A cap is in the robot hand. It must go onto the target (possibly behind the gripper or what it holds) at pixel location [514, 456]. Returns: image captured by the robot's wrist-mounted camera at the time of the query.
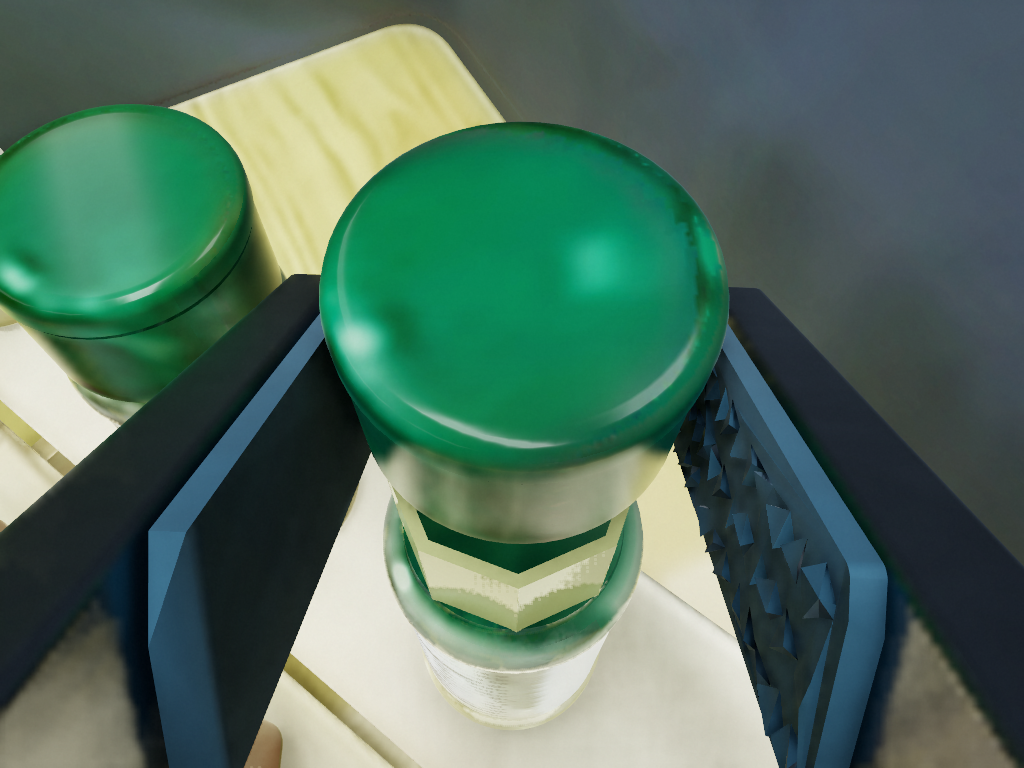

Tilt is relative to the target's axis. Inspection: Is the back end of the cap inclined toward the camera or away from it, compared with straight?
The back end is inclined 2° toward the camera.
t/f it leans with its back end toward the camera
true
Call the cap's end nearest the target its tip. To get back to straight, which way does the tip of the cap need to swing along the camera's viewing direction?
Toward the camera
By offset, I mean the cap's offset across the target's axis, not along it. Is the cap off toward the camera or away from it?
away
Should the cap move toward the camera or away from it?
toward
